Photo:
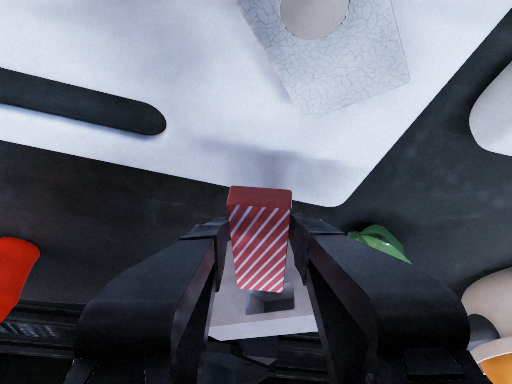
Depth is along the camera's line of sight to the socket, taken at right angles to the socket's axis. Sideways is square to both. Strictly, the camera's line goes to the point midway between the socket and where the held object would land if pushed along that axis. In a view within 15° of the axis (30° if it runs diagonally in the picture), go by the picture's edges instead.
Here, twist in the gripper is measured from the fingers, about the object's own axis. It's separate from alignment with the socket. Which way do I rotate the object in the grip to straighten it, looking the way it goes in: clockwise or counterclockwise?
counterclockwise

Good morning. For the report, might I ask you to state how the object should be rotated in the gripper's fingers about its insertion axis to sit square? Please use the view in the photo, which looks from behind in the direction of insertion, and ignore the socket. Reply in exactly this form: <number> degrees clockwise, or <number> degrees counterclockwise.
7 degrees counterclockwise

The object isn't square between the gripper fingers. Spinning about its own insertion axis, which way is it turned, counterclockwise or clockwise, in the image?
clockwise

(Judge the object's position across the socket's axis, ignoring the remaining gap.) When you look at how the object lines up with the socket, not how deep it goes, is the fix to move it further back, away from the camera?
No

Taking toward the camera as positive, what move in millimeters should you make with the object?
4 mm

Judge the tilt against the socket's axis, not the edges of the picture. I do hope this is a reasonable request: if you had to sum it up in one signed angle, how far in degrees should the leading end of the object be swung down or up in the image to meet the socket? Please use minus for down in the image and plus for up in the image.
+19°

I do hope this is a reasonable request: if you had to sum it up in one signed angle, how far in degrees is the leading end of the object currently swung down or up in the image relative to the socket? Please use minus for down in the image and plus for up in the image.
-19°

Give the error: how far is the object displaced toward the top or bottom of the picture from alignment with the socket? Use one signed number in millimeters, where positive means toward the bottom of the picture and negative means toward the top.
-4 mm

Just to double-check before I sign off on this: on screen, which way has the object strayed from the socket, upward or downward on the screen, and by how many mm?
Upward, 4 mm

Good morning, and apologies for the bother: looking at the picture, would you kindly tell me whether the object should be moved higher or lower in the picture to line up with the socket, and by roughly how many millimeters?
Lower, by 4 mm

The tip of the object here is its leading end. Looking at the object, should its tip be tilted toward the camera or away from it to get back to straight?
toward

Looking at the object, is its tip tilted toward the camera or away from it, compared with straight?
away

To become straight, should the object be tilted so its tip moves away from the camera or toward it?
It should be tilted so its tip moves toward the camera.

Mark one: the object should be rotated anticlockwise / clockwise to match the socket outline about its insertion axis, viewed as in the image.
anticlockwise

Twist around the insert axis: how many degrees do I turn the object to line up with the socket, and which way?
3°, counterclockwise
